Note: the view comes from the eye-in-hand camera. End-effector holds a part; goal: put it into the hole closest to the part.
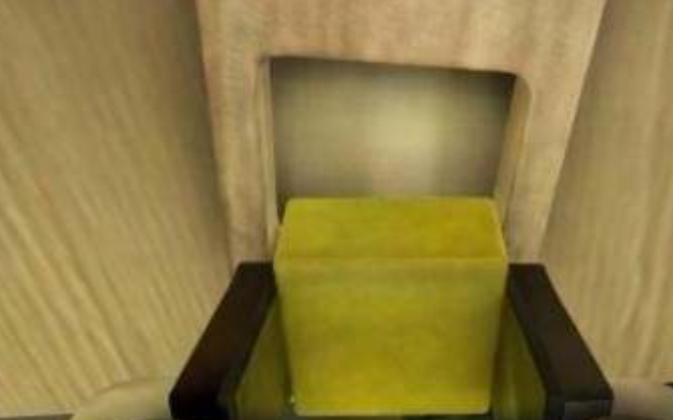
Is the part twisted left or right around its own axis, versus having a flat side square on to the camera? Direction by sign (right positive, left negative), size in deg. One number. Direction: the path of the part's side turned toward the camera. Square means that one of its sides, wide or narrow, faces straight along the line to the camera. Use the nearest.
0

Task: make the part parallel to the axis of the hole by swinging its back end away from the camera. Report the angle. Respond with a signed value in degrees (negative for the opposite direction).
+3

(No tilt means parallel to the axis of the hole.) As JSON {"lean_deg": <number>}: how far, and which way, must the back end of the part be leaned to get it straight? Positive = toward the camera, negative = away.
{"lean_deg": -3}

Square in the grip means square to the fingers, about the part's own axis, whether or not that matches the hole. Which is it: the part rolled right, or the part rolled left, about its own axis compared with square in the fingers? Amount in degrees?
1 deg left

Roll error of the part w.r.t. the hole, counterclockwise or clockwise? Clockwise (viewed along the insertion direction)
counterclockwise

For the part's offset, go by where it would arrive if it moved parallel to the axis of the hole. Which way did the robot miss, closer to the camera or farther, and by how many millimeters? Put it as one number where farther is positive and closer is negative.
+13.9 mm

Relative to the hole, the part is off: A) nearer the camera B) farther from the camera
B

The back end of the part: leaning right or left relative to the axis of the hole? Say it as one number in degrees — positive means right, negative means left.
0
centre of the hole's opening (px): (389, 183)
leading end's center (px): (391, 276)
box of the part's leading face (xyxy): [286, 194, 493, 345]
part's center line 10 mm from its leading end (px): (391, 315)
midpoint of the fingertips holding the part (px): (391, 310)
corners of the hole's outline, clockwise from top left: (254, 52), (540, 74), (491, 283), (268, 271)
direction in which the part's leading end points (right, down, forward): [-0.02, -0.63, 0.78]
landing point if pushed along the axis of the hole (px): (390, 253)
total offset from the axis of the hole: 13.9 mm
